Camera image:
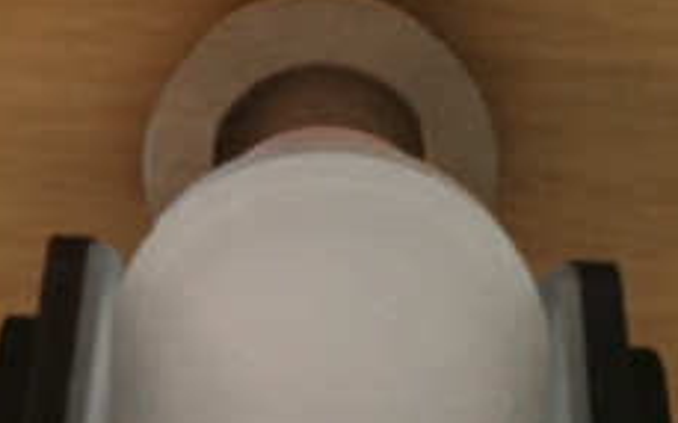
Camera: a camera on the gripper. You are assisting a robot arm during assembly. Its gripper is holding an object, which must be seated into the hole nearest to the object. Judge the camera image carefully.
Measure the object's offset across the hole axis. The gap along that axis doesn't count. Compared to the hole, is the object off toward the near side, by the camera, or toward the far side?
Toward the far side, 4 mm.
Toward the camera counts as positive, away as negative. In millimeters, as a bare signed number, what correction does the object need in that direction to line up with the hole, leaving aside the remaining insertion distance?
4
